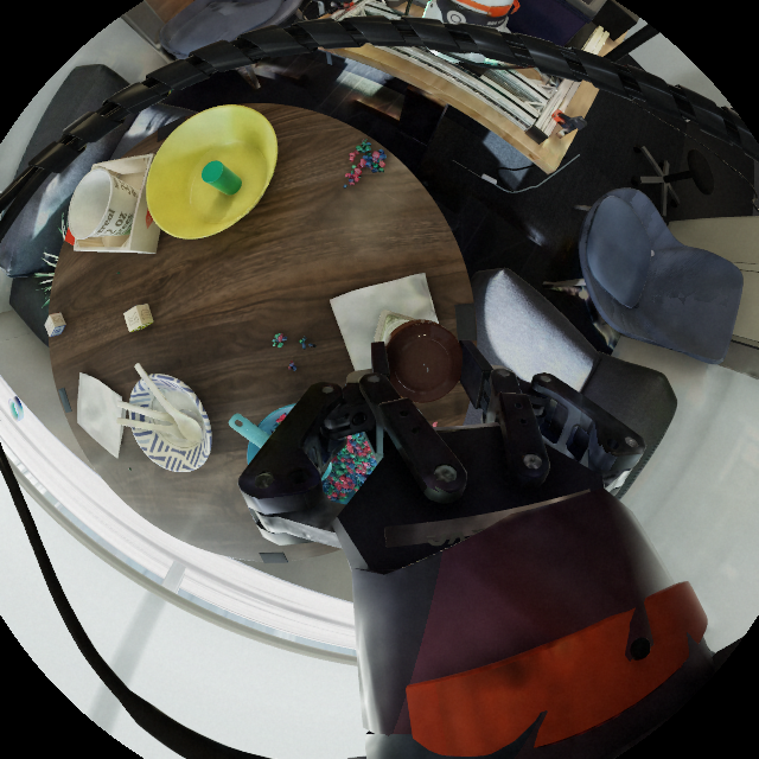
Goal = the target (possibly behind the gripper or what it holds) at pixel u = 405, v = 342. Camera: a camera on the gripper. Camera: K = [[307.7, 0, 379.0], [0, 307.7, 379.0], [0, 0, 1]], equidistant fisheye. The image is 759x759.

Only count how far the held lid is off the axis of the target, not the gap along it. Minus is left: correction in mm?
7 mm

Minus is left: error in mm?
-7 mm

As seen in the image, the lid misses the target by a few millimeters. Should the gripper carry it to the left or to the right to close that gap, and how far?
To the right, 7 mm

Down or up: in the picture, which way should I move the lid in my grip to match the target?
down
